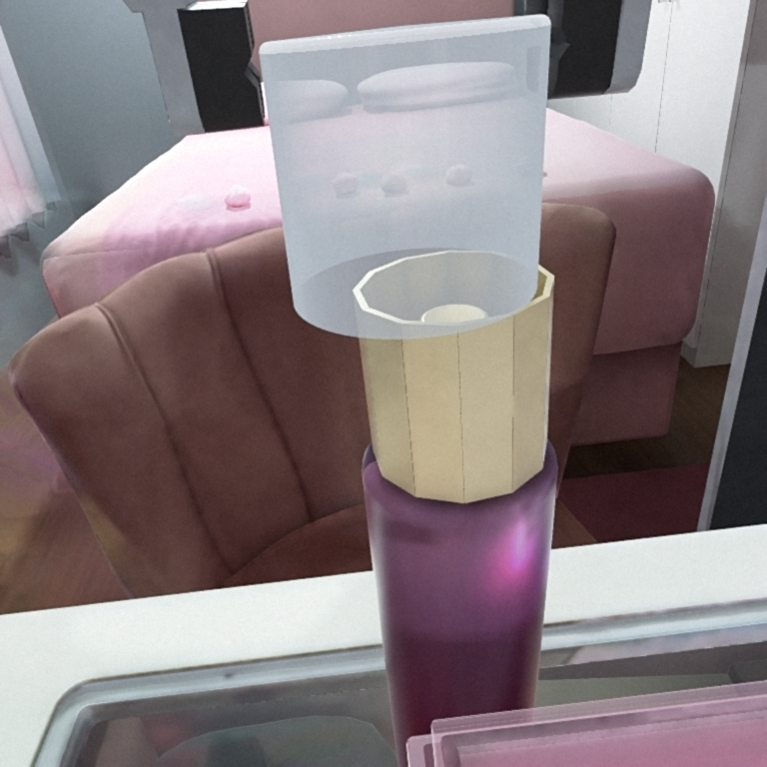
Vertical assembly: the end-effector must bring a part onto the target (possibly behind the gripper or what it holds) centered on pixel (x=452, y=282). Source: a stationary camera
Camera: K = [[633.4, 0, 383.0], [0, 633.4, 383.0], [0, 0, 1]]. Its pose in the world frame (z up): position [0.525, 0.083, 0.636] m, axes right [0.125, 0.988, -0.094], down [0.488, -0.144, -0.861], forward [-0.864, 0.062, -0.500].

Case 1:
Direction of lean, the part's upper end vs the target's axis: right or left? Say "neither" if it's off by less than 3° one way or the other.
neither
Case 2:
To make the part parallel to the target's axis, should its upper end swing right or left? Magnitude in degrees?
Left, 1°
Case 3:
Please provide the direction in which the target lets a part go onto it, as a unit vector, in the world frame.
[0.00, 0.00, -1.00]
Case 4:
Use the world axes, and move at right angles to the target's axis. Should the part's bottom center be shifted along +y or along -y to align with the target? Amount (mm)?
+y, 9.5 mm
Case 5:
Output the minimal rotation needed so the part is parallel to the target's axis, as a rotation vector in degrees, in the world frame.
[1, 0, 0]
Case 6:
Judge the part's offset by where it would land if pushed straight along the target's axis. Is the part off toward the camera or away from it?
toward
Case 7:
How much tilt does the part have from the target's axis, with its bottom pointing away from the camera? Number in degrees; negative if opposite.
-1
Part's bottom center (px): (413, 287)
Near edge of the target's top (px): (457, 325)
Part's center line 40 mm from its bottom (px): (400, 68)
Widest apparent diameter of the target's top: 198 px
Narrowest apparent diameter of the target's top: 75 px
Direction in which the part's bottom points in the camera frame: [0.08, 0.87, 0.49]
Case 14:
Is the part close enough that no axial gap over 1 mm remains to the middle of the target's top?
No
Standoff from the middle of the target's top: 3.1 mm
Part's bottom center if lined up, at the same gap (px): (451, 268)
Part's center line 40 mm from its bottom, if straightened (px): (397, 68)
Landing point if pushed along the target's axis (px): (414, 301)
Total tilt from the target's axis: 1°
